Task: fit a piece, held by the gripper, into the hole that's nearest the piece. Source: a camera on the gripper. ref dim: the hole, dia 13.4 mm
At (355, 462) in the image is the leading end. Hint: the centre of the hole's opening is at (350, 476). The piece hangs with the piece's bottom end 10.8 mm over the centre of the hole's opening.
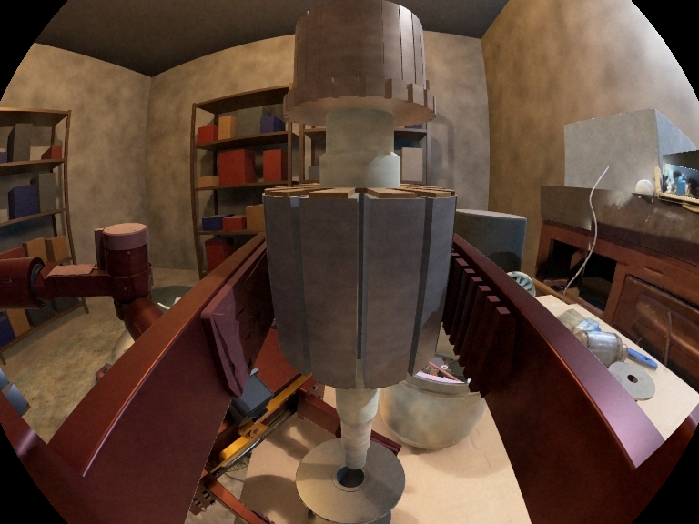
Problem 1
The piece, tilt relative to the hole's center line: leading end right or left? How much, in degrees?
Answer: right, 0.3°
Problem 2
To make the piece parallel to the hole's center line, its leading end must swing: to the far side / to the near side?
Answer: near side
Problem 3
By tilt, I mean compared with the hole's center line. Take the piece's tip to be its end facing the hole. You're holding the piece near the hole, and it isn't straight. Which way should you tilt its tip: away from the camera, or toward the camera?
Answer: toward
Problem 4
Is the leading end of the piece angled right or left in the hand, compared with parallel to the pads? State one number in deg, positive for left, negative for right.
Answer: -0.2
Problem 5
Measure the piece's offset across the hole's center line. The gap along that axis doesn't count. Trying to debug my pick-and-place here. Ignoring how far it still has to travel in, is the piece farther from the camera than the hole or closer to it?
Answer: Farther
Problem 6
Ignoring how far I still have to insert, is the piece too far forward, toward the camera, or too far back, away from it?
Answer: It's too far back.
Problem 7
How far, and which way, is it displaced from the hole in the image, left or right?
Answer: 2.1 mm right
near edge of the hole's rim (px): (350, 487)
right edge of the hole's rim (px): (364, 476)
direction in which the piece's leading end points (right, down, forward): [0.00, 0.94, 0.33]
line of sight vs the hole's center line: 28.1°
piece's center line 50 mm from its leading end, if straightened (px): (357, 392)
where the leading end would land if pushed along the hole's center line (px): (354, 471)
